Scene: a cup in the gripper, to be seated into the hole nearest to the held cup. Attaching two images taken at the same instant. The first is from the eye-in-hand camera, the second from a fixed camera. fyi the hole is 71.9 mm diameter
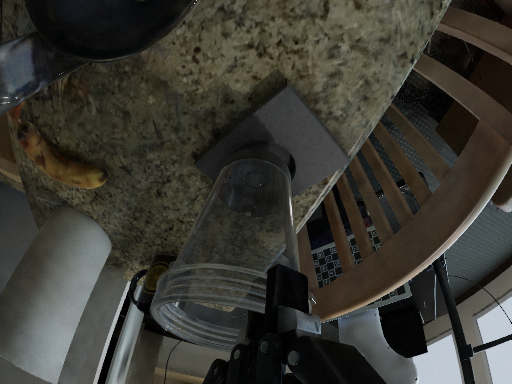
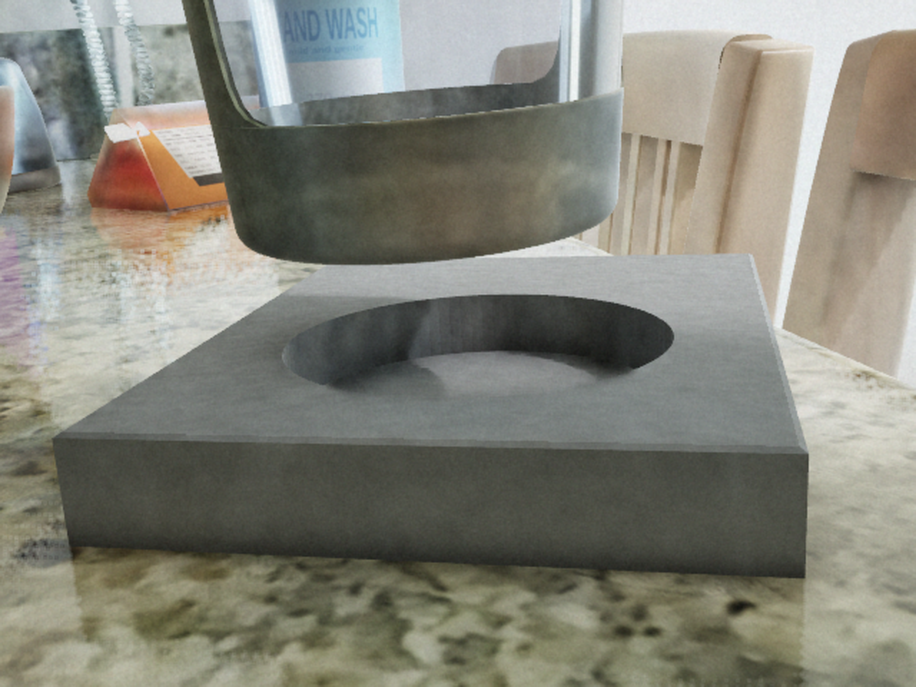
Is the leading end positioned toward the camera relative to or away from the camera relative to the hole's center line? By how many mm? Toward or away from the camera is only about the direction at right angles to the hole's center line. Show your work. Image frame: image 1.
Image 1: leading end at (256, 176), hole at (262, 169)
Image 2: leading end at (428, 226), hole at (476, 337)
Let g be the gap along the axis, d the offset away from image 1's camera, and s the offset to the right in image 1
s ≈ -5.7 mm
In image 1 it looks 7.5 mm out along the axis: 0.58 g + 0.81 d + 0.01 s = 7.5
In image 2 it looks 20.8 mm out along the axis: 0.97 g - 0.22 d + 0.13 s = 20.8
Solving: g = 20.9 mm, d = -5.7 mm
Answer: toward, 5.7 mm
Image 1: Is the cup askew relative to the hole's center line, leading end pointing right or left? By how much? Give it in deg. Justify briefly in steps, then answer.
Leading end at (256, 176)
50 mm back along its center line: (249, 211)
If it were straight, that would be at (251, 211)
The difference has a component of 2.0 px left
At about 1.16 px/mm, that's 2.0 / 1.16 = 1.7 mm
Its tail end leans asin(1.7 / 50) = 2° that way, so its leading end points right
Answer: right, 2°
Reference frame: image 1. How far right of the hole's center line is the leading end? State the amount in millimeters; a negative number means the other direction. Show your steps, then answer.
Leading end at (256, 176), hole at (262, 169)
Gap along the axis ≈ 21.0 mm
Pushed straight in, it lands at (257, 164)
Its miss has a component of 5.3 px left
Scale that way ≈ 0.93 px/mm
Offset = 5.3 / 0.93 = 5.7 mm
Answer: -5.7
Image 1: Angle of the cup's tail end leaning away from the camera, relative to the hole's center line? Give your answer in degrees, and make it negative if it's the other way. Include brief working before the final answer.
If it were straight, the cup would be seen about 37° from end-on
It's seen about 38° from end-on
Its tail end leans 38 - 37 = 1° away from the camera, so its leading end points toward the camera
Answer: 1
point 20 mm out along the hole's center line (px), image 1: (261, 180)
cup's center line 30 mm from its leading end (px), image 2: (413, 57)
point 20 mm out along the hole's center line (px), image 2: (471, 231)
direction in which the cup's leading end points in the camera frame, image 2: [0.08, 0.95, 0.29]
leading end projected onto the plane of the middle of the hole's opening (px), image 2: (435, 336)
